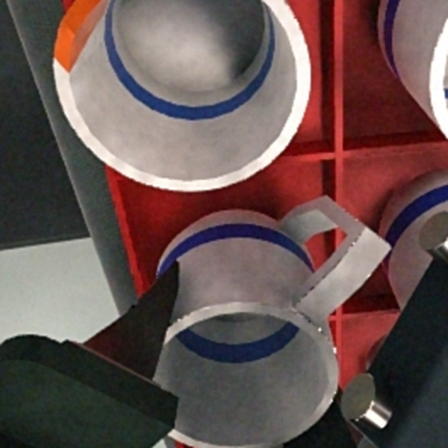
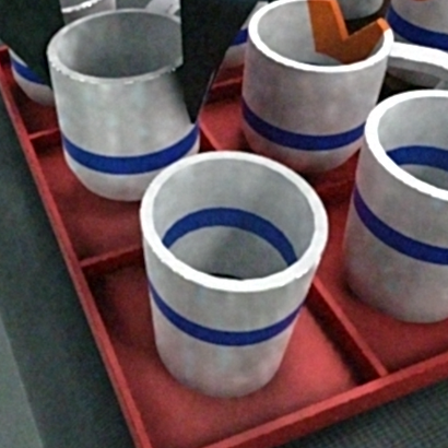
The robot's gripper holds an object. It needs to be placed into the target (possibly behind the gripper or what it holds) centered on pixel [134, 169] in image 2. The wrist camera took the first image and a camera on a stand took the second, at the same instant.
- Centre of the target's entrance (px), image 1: [237, 255]
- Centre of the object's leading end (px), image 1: [236, 266]
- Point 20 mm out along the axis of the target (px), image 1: [239, 290]
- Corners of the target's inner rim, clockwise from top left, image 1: [116, 180], [335, 158], [335, 316], [155, 337]
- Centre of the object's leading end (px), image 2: [132, 162]
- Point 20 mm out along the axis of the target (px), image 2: [132, 135]
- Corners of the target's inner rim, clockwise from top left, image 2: [28, 138], [178, 97], [256, 204], [78, 262]
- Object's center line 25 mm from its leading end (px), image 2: [128, 114]
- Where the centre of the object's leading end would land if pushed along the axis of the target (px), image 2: [133, 171]
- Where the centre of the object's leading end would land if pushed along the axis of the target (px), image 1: [235, 257]
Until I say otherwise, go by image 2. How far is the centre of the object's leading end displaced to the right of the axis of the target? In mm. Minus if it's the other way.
-0.5
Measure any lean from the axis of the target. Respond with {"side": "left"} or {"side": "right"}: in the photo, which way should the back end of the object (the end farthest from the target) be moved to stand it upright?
{"side": "right"}
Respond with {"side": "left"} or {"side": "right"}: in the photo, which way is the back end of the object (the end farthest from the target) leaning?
{"side": "left"}
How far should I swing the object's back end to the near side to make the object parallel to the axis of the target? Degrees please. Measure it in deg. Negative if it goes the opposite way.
5
